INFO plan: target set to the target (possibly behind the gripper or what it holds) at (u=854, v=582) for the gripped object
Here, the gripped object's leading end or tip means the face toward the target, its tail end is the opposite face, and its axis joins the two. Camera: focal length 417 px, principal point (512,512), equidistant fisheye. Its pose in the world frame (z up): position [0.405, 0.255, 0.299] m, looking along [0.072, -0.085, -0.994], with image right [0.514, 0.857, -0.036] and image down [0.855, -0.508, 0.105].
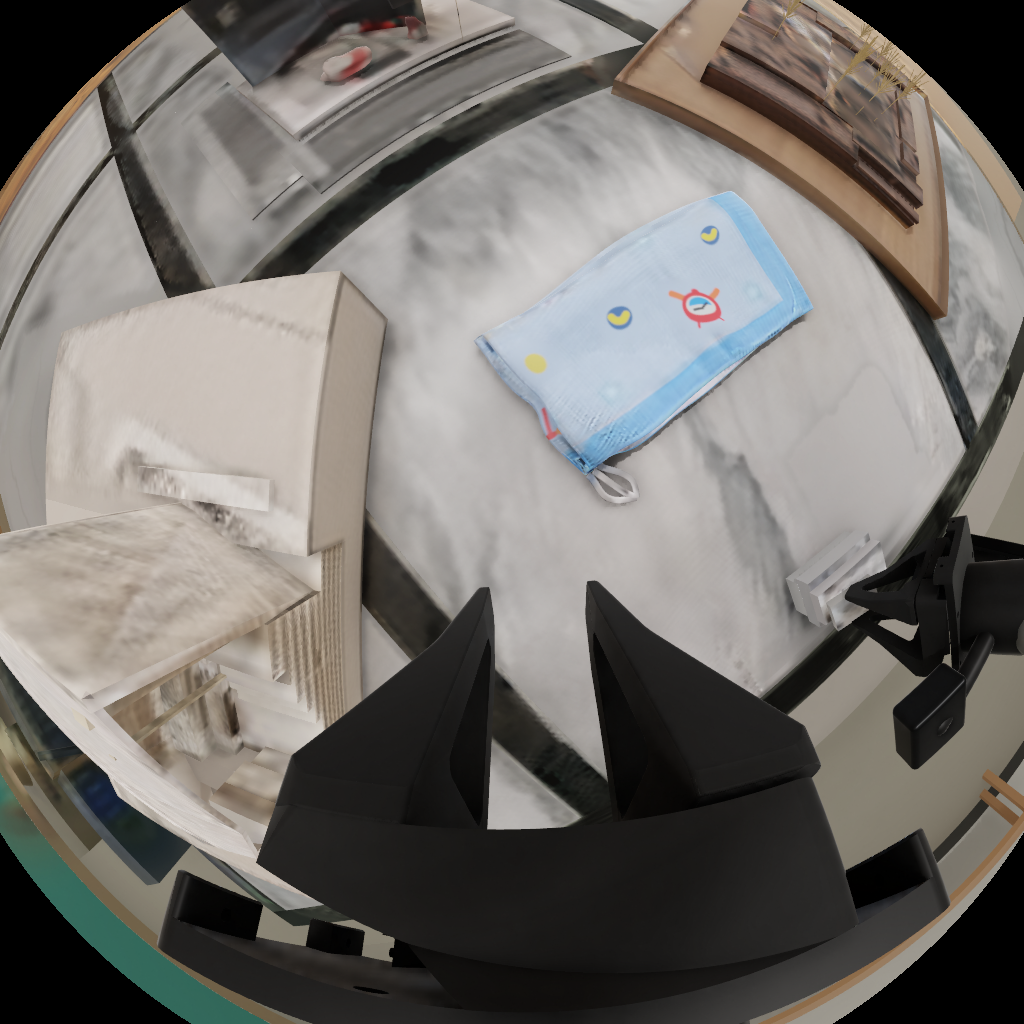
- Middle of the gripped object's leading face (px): (851,600)
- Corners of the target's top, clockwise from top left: (817,596), (880,540), (886,570), (825,625)
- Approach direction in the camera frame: [0.04, -0.10, 0.99]
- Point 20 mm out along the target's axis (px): (870,589)
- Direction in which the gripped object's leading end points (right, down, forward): [0.26, -0.22, 0.94]
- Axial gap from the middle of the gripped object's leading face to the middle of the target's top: 7.1 mm
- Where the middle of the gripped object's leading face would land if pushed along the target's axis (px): (845,597)
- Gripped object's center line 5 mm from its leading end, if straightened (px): (855,602)
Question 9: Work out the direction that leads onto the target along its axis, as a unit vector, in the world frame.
[0.00, 0.00, -1.00]
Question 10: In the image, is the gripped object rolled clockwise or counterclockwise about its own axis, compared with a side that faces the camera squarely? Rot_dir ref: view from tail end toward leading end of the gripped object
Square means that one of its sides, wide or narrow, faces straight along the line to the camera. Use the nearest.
Clockwise
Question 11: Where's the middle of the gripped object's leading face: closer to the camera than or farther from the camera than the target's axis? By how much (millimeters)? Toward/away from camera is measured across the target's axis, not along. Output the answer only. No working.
Closer, 4.4 mm
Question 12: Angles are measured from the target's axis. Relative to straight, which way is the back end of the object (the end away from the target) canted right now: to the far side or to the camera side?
Camera side
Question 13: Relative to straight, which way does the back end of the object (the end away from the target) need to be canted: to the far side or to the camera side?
Far side
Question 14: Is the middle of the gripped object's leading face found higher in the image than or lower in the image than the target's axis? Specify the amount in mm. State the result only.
Lower, 13.8 mm
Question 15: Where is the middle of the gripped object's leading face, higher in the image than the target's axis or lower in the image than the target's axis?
Lower
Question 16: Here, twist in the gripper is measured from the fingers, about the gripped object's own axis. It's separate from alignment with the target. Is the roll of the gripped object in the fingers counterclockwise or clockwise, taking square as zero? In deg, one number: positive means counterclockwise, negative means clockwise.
1
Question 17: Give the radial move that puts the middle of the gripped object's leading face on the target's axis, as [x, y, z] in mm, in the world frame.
[-5.6, 13.4, 0.0]
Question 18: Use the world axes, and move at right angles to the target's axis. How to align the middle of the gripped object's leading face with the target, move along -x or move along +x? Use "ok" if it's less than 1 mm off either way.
-x
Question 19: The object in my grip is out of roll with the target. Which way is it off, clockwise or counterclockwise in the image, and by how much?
Counterclockwise, by 3°.
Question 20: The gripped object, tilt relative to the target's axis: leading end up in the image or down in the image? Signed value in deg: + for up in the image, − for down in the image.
11
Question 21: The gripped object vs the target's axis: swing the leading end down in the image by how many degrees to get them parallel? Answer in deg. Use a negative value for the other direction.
11
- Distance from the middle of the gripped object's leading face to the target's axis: 14.5 mm
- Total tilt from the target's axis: 15°
